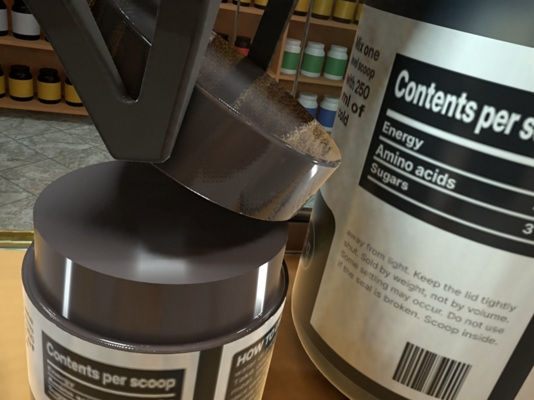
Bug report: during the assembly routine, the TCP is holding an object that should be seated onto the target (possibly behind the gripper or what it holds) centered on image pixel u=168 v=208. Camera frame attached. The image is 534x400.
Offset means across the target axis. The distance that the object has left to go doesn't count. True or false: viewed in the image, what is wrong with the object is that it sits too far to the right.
True
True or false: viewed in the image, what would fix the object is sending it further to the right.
False
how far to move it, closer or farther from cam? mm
closer, 13.2 mm
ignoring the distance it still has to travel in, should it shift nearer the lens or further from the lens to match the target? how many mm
nearer the lens, 13.2 mm
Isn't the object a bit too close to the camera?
No
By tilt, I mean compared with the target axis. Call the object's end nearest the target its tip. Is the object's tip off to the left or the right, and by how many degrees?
The left, 27°
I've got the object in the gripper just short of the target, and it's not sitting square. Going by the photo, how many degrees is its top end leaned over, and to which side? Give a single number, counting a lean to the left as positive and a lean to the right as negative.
-27°
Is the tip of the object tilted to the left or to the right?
The tip is tilted to the left.
